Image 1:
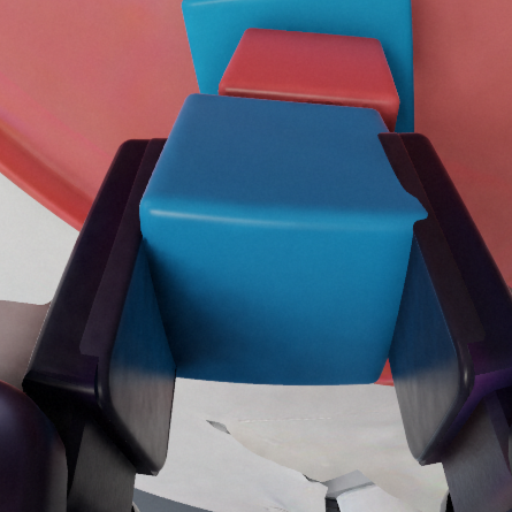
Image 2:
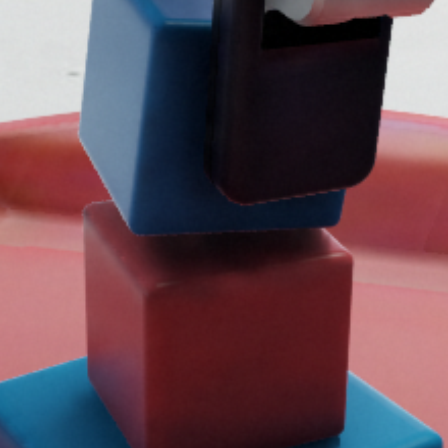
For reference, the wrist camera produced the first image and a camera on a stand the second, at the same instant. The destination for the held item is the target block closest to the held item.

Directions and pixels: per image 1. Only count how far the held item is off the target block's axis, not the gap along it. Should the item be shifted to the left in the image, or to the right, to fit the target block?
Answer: It should be shifted to the right.
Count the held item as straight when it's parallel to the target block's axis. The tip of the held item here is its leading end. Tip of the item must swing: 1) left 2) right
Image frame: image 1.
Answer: 2
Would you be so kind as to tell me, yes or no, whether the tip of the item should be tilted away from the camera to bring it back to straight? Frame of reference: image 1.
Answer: No
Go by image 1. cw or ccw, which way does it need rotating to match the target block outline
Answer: ccw
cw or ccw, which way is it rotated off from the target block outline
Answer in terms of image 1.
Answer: cw
